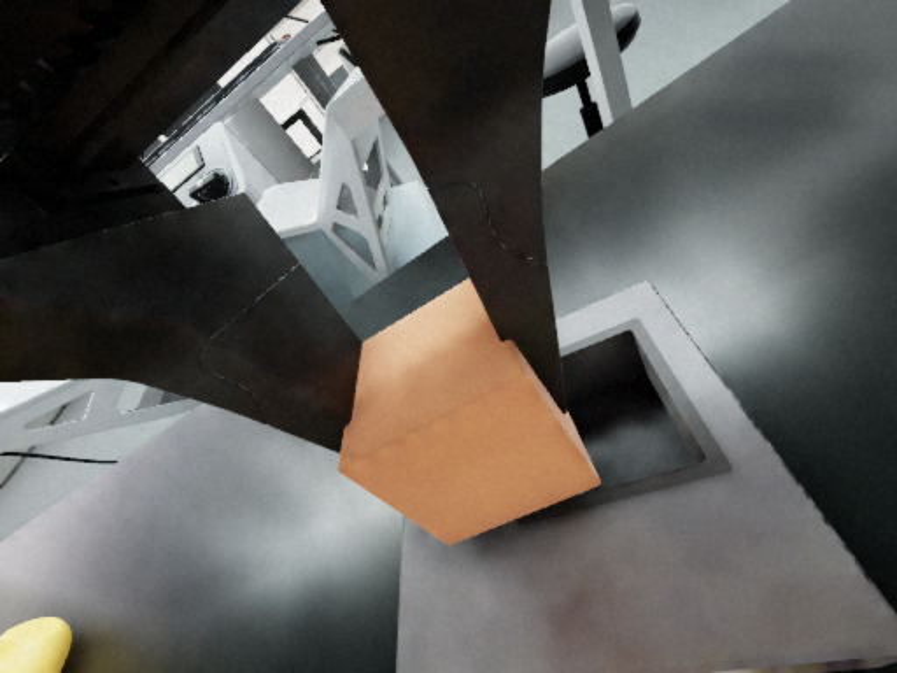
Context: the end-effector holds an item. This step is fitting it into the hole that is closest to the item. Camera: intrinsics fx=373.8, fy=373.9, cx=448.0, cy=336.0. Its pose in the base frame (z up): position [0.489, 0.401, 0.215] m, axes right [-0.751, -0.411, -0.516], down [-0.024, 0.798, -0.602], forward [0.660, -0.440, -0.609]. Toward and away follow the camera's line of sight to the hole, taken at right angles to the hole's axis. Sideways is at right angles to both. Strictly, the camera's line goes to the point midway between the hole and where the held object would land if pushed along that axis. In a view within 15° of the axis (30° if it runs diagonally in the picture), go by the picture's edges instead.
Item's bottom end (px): (503,447)
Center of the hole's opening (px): (583,411)
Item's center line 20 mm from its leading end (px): (459,400)
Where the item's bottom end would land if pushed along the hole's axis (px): (507,452)
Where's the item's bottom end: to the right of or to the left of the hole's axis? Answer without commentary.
Left
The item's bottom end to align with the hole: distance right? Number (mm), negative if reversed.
20
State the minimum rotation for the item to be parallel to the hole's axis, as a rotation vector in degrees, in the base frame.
[-4, -4, 0]
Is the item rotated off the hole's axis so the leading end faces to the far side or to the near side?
Near side
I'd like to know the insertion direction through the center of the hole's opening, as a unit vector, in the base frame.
[0.00, 0.00, -1.00]
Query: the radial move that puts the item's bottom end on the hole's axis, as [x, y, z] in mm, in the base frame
[-15.2, -13.7, 0.0]
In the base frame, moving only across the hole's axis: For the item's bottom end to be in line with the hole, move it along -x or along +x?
-x
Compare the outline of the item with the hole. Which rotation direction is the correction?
Clockwise
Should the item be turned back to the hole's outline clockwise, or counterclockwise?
clockwise
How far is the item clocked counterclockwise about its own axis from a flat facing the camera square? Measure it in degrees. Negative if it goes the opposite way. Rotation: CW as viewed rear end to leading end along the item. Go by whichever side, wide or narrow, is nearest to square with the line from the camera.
-24
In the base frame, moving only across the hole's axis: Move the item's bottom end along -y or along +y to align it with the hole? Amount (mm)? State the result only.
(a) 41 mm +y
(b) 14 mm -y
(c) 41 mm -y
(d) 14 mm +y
b
